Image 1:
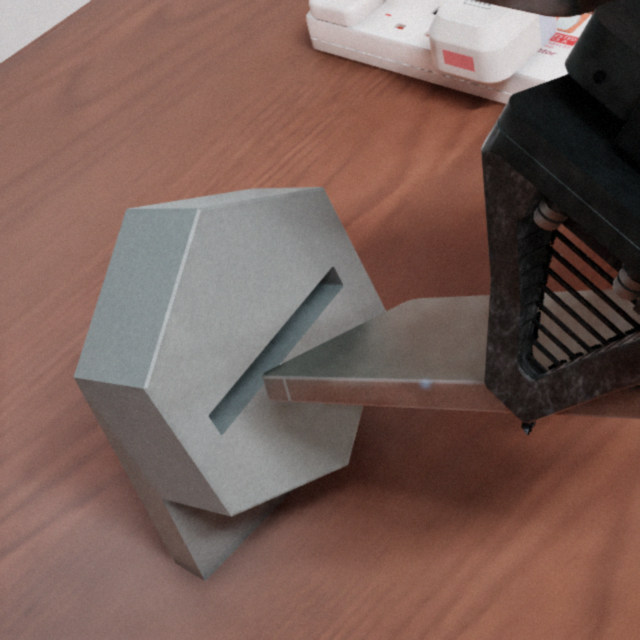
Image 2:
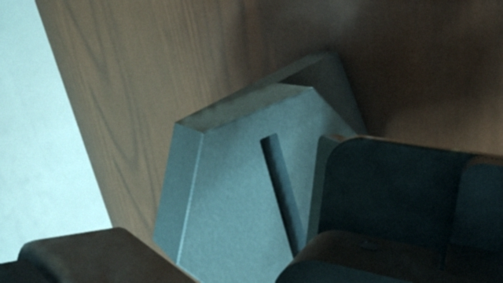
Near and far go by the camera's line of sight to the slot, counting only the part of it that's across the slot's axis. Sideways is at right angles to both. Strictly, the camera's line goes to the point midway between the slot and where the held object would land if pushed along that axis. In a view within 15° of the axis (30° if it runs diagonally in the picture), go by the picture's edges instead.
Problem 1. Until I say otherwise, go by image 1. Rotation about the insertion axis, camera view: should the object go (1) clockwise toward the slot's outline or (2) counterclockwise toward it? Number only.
2
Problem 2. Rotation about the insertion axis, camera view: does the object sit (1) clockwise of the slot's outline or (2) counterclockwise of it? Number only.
1
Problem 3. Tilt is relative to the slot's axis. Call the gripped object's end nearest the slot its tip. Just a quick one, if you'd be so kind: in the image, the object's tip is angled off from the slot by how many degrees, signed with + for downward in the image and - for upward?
+4°
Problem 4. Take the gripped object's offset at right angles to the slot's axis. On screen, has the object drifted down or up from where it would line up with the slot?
Up
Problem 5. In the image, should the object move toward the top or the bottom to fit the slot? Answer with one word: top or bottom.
bottom
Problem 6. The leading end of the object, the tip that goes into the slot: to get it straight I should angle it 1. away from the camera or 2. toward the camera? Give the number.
2
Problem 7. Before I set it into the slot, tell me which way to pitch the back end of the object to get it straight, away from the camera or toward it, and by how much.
Away from the camera by 5°
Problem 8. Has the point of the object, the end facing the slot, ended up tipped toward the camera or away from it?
Away from it
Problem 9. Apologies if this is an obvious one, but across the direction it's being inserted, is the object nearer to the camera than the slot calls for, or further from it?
further
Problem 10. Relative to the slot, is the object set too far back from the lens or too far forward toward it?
Too far back from the lens, 3 mm.
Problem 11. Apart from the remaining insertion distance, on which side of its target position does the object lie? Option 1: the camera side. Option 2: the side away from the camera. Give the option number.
2
